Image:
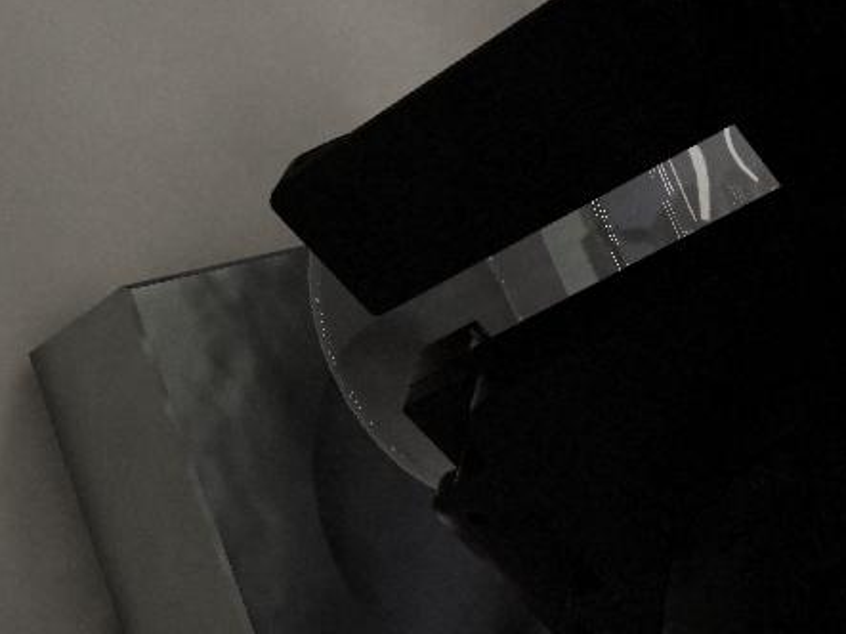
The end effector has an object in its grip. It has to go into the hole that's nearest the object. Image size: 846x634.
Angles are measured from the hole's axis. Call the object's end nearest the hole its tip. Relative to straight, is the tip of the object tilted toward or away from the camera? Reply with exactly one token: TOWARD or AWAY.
TOWARD
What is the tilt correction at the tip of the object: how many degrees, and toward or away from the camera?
7° away from the camera
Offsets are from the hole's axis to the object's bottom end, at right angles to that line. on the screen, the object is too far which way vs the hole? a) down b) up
b
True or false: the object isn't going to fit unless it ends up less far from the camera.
True
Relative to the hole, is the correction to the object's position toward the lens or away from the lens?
Toward the lens
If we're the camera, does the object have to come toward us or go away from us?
toward us
